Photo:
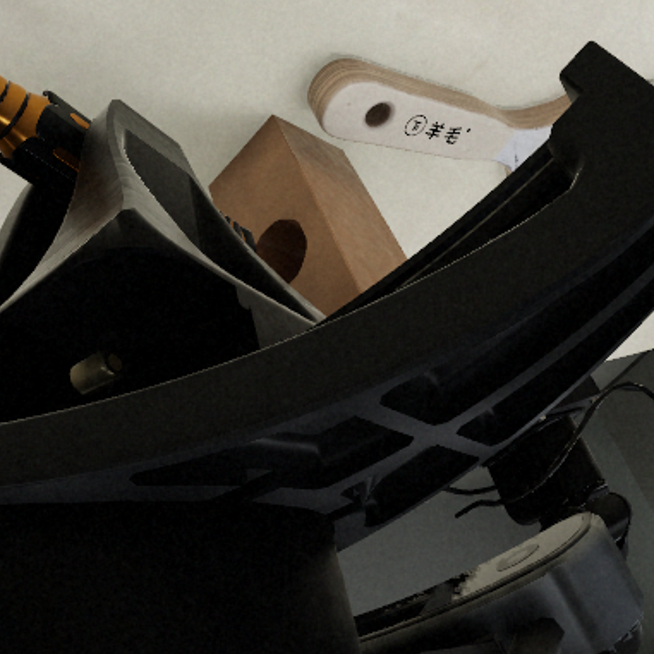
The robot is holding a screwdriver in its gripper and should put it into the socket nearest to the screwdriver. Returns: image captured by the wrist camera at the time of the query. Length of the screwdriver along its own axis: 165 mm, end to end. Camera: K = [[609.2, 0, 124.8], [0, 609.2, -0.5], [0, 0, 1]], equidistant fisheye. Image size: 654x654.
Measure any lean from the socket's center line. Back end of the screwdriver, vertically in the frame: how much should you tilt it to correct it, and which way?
11°, down

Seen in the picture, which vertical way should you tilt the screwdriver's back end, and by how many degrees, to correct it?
Down, 11°

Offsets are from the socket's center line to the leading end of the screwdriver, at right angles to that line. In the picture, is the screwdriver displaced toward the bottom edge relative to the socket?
Yes

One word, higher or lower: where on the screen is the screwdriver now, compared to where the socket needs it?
lower

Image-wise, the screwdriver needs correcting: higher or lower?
Higher

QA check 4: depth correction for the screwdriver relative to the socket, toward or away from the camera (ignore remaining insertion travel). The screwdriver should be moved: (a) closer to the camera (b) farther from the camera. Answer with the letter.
b

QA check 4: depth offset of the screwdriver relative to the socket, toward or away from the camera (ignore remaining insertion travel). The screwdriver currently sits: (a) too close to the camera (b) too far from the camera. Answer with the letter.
a
